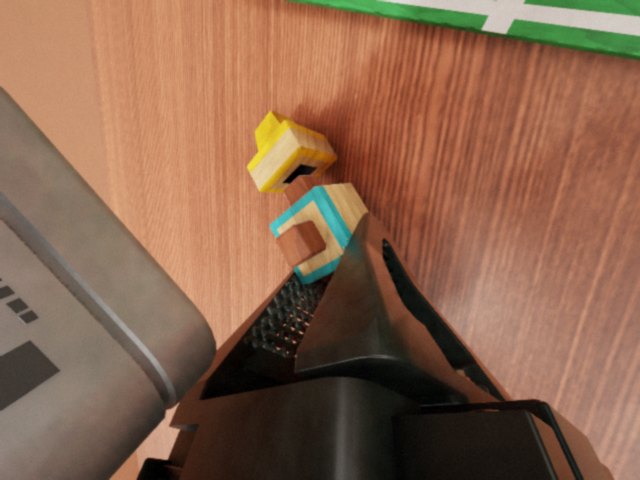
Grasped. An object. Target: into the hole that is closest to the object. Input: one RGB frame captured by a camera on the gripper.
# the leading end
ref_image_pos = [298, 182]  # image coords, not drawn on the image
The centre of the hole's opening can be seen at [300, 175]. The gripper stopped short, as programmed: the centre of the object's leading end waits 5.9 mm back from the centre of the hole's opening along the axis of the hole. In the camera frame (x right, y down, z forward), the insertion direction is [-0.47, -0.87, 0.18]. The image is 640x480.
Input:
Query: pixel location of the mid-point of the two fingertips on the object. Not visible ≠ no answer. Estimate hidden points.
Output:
[346, 238]

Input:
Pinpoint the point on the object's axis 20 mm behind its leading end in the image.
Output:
[320, 219]

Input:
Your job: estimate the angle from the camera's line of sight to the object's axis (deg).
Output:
72

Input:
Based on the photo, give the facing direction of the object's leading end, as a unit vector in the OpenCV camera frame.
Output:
[-0.50, -0.86, 0.07]

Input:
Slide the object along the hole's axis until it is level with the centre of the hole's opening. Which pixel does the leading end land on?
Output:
[292, 171]

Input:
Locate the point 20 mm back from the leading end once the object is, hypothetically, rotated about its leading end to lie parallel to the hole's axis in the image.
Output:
[318, 218]

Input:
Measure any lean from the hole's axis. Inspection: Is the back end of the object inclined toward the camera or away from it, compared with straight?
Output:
The back end is inclined 6° away from the camera.

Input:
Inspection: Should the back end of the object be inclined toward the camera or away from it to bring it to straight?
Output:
The back end should be inclined 6° toward the camera.

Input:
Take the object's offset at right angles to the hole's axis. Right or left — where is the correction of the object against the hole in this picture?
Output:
Right

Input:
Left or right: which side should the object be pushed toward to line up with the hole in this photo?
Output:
right

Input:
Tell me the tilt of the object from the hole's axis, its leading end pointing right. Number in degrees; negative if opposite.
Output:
-1

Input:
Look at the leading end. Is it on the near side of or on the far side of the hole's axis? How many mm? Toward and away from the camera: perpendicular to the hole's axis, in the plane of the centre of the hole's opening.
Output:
7.1 mm to the near side

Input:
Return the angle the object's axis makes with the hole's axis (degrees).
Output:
6
